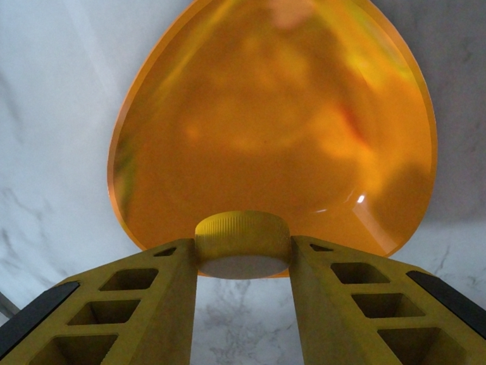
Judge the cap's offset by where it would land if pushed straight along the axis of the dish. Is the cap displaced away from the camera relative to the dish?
Yes

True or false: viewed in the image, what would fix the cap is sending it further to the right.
True

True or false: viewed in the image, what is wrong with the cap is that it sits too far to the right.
False

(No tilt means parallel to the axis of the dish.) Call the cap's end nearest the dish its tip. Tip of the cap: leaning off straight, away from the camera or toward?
Toward

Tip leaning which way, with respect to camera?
Toward the camera.

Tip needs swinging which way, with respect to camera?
Away from the camera.

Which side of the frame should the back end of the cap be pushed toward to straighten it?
Right

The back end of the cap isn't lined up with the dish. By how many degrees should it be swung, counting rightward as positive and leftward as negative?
+1.7°

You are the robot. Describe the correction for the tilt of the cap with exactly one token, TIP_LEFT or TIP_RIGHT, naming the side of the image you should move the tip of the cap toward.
TIP_LEFT
